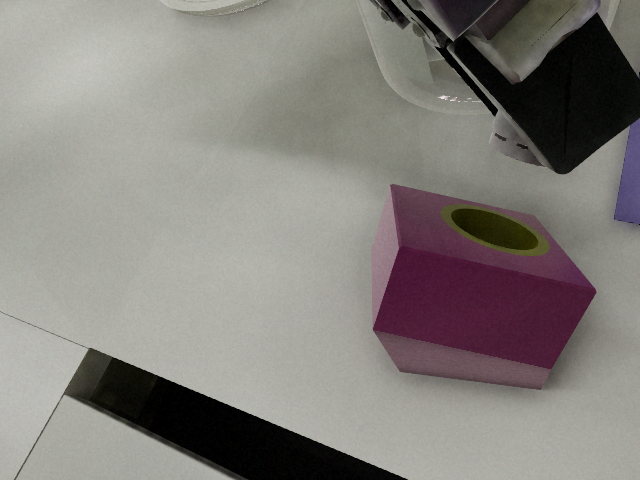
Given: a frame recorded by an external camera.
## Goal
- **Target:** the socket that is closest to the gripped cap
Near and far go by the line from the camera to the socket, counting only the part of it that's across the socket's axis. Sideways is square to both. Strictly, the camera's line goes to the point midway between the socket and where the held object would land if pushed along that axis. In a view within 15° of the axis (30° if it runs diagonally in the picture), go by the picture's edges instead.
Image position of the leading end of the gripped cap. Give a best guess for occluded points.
[530, 154]

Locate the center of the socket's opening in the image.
[493, 227]

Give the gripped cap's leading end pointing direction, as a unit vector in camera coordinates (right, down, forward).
[-0.18, 0.86, 0.48]

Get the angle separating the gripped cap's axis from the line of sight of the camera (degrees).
78°

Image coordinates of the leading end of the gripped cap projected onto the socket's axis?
[524, 155]

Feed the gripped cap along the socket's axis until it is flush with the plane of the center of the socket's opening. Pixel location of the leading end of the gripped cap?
[499, 225]

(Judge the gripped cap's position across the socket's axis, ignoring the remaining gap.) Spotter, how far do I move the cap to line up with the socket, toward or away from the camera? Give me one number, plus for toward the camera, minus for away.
+3.2 mm

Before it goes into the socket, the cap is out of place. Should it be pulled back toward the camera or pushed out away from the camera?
Pulled back

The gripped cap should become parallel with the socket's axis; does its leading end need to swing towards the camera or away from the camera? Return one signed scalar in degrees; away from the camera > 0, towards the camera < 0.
-1
